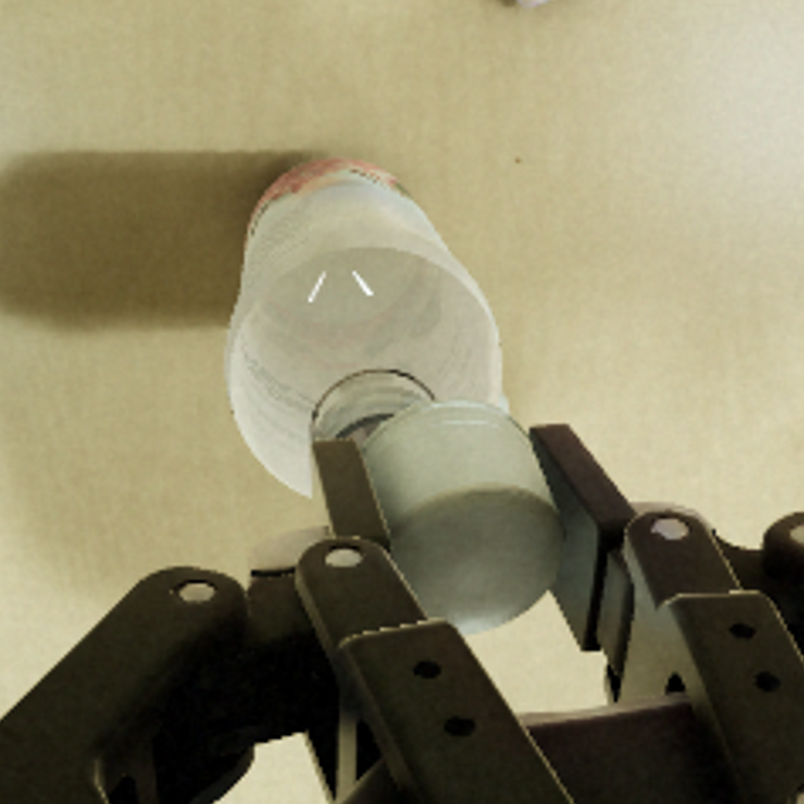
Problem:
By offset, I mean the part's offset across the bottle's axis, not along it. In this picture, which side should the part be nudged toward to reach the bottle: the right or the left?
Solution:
It should be nudged toward the left.

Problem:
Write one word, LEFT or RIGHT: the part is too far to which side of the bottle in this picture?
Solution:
RIGHT

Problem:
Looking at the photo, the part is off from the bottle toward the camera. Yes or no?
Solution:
Yes

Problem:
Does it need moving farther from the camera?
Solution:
Yes.

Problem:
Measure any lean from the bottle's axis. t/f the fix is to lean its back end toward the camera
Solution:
true

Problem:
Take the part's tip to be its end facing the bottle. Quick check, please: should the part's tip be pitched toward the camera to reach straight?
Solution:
No
